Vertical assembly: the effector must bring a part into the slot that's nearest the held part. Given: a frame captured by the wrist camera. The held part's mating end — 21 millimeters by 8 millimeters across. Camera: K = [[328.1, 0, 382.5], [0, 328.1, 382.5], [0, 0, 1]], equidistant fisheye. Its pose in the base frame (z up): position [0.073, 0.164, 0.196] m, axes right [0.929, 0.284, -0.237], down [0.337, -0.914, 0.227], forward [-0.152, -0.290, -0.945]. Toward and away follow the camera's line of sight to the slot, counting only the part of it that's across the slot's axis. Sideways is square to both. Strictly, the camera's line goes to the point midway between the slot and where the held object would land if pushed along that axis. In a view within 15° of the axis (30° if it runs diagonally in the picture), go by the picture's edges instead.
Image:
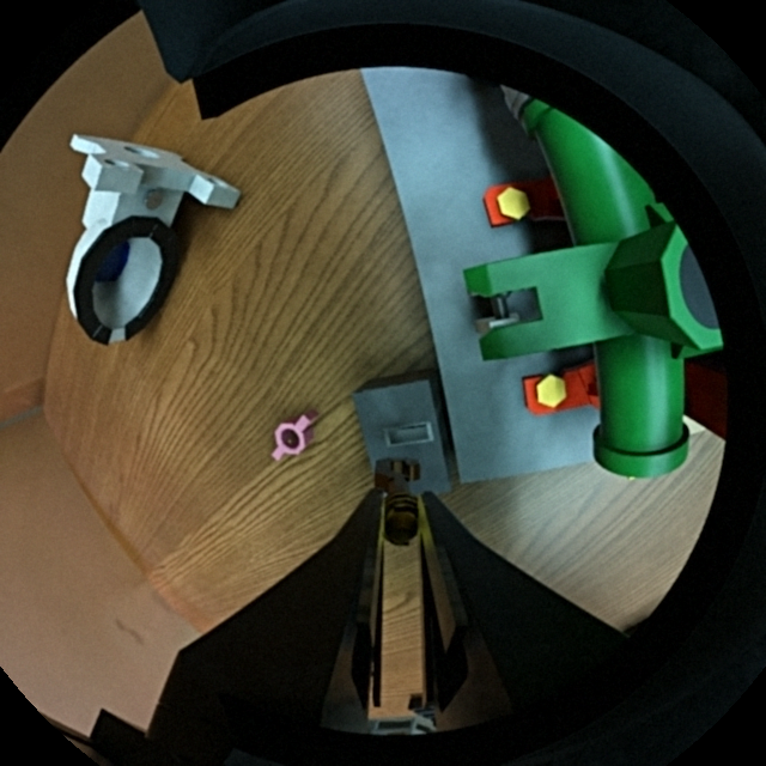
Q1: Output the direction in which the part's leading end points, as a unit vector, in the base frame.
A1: [-0.14, -0.26, -0.96]
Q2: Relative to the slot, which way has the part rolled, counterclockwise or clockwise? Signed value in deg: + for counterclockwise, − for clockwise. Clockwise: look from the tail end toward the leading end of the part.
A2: -11.5
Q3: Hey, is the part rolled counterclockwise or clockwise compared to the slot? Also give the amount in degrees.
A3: 11.5° clockwise
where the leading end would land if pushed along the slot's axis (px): (403, 450)
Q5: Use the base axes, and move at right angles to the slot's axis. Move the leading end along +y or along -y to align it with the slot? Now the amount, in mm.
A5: 9.9 mm +y
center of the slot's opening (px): (408, 434)
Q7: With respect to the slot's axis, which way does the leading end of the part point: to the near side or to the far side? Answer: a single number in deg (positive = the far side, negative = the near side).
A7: 15.6
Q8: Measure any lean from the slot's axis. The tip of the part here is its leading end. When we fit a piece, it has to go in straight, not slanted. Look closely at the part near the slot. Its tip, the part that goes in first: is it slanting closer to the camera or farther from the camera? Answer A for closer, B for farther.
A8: B
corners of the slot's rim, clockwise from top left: (387, 429), (426, 423), (429, 439), (390, 444)
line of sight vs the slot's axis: 24.1°
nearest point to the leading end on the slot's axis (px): (402, 448)
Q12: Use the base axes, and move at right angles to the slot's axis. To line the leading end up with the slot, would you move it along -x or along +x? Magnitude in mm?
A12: 0.8 mm -x
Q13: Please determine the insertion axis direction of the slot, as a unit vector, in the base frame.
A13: [0.00, 0.00, -1.00]
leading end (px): (397, 465)
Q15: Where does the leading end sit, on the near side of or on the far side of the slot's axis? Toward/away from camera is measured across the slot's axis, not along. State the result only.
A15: far side
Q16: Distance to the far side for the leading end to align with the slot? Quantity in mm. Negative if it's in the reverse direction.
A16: -9.8
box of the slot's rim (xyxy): [387, 423, 429, 444]
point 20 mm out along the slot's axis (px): (401, 449)
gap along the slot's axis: 17.9 mm
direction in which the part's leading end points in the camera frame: [0.03, -0.03, 1.00]
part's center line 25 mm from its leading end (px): (398, 480)
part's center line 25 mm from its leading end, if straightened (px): (386, 490)
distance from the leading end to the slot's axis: 9.9 mm
